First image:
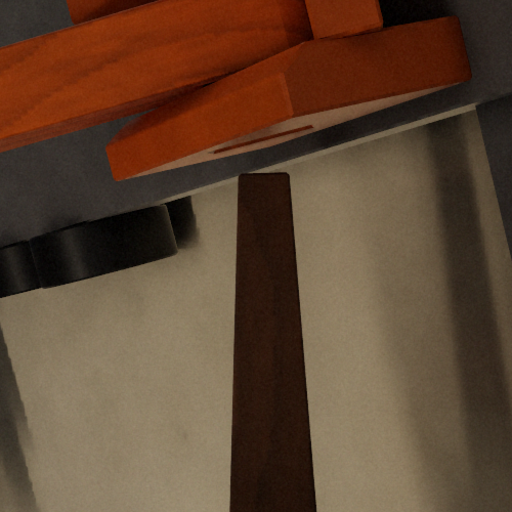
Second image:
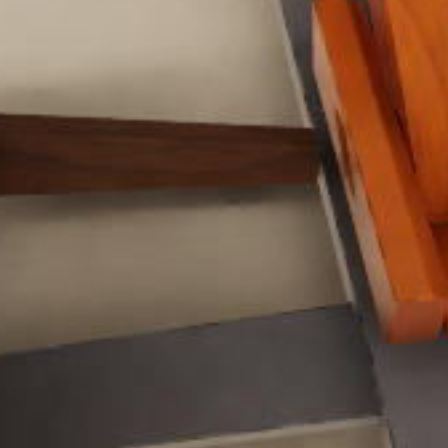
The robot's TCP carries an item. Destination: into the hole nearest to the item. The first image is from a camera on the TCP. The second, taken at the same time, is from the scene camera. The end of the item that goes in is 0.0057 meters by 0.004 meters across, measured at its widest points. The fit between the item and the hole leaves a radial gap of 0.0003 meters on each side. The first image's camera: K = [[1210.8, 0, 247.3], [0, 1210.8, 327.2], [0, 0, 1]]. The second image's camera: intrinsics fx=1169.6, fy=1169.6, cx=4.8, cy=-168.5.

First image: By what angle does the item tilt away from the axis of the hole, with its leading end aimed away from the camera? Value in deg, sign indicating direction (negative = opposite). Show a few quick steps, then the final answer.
If it were straight, the item would be seen about 88° from end-on
It's seen about 87° from end-on
Its rear end leans 88 - 87 = 1° nearer to the camera, so its leading end points further from the camera
Answer: 1
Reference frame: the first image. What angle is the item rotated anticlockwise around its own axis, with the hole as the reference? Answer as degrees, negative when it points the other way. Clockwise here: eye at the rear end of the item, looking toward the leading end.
-5
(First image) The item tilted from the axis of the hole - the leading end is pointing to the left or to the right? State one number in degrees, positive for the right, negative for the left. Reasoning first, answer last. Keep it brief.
Leading end at (263, 173)
30 mm back along its center line: (272, 485)
If it were straight, that would be at (345, 472)
The difference has a component of 73.8 px to the left
At about 10.28 px/mm, that's 73.8 / 10.28 = 7.2 mm
Its rear end leans asin(7.2 / 30) = 14° that way, so its leading end points to the right
Answer: 14
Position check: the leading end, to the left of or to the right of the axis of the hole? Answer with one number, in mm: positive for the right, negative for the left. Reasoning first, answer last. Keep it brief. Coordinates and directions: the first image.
Leading end at (263, 173), hole at (260, 138)
Gap along the axis ≈ 3.3 mm
Pushed straight in, it lands at (254, 140)
Its miss has a component of 5.7 px to the left
Scale that way ≈ 10.54 px/mm
Offset = 5.7 / 10.54 = 0.5 mm
Answer: -0.5
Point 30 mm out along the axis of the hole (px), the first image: (342, 438)
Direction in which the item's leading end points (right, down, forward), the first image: [-0.03, -1.00, -0.07]
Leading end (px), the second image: (316, 155)
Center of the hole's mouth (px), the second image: (346, 152)
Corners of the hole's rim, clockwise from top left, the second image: (334, 106), (344, 130), (357, 199), (348, 174)
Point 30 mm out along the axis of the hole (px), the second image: (82, 200)
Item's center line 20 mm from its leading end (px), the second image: (136, 154)
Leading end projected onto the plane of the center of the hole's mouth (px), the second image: (345, 149)
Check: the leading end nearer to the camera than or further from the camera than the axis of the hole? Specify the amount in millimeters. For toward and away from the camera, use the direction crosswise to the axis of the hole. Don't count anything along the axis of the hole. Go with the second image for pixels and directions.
0.5 mm nearer
